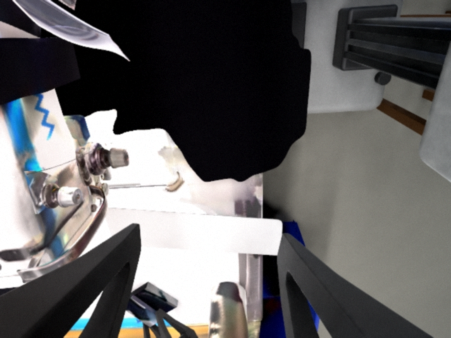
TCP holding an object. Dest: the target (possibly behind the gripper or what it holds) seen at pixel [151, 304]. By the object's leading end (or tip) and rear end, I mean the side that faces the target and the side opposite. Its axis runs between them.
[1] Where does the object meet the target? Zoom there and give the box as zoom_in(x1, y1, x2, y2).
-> zoom_in(70, 208, 200, 338)
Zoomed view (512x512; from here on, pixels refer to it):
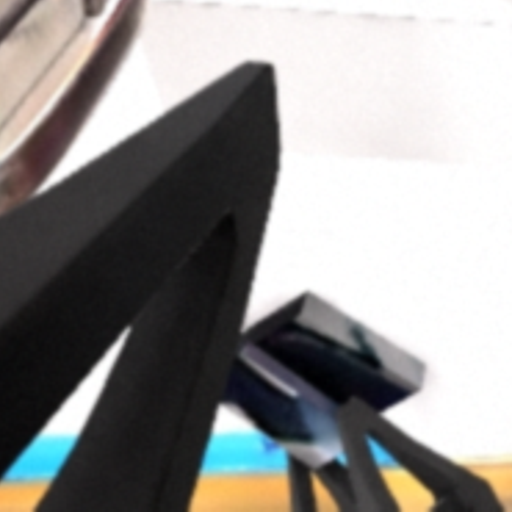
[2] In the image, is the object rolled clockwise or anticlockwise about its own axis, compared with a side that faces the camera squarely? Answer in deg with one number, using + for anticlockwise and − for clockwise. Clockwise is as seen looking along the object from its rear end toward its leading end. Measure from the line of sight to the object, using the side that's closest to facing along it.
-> -25
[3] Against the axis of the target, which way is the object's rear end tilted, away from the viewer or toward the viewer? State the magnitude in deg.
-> 3° toward
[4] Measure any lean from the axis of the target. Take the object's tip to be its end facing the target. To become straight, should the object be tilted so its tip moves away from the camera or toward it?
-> It should be tilted so its tip moves toward the camera.
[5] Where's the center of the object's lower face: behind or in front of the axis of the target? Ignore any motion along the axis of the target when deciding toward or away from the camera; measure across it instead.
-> in front
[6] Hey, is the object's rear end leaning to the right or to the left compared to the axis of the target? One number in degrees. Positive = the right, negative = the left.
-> -5
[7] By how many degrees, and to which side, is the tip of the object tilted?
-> 5° to the right
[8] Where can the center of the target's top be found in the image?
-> (319, 380)
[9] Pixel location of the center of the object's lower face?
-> (284, 398)
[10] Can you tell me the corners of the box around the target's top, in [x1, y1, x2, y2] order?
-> [216, 311, 421, 442]
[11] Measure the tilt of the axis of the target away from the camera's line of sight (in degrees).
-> 56
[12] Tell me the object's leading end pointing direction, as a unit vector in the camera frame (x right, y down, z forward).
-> [0.06, -0.41, 0.91]
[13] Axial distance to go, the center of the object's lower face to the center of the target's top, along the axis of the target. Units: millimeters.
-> 16.7 mm
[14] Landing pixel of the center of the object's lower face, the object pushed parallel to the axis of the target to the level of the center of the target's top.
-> (293, 366)
